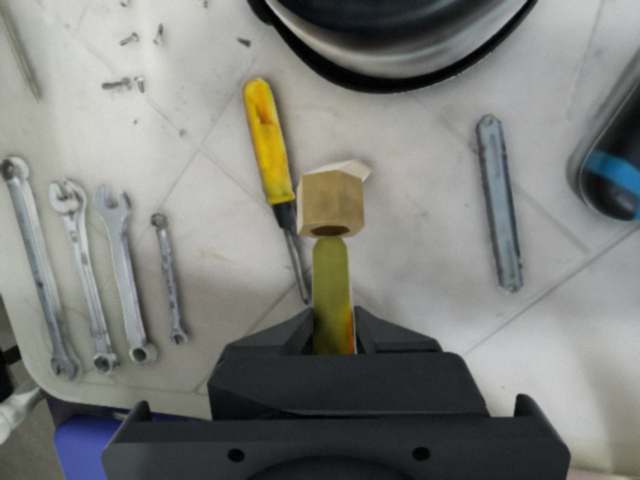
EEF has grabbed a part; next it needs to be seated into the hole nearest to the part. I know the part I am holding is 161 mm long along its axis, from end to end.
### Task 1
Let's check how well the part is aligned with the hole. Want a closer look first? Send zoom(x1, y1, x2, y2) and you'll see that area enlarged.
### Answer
zoom(210, 190, 380, 360)
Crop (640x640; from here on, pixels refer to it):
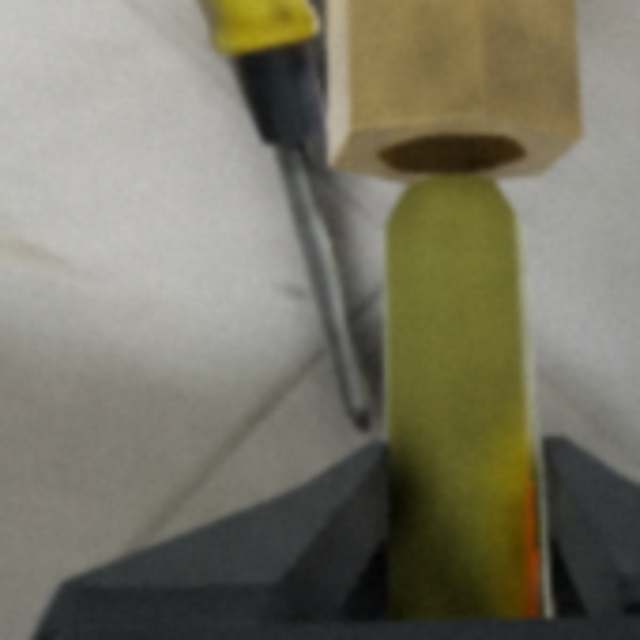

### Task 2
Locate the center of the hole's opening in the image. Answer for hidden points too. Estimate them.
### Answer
[451, 154]

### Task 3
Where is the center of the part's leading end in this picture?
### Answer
[452, 184]

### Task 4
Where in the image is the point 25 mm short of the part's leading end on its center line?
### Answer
[457, 361]

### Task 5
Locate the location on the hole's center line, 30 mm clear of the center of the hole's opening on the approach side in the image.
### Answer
[458, 365]

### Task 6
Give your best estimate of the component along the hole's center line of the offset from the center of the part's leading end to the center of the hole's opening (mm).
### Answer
5

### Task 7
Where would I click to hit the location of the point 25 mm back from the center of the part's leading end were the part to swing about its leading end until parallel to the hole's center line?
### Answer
[458, 363]

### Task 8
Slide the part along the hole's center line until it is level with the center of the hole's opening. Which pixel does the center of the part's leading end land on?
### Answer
[451, 149]

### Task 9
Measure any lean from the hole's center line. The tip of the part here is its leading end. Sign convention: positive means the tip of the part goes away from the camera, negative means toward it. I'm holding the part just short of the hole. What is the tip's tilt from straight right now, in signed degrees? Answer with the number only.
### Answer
5

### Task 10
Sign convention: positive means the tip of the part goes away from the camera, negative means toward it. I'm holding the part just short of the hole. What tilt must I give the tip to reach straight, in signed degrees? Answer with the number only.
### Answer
-5

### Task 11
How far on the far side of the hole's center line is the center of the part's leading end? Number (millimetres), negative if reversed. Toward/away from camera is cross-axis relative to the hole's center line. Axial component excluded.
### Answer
-3

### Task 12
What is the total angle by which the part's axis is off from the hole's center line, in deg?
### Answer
5
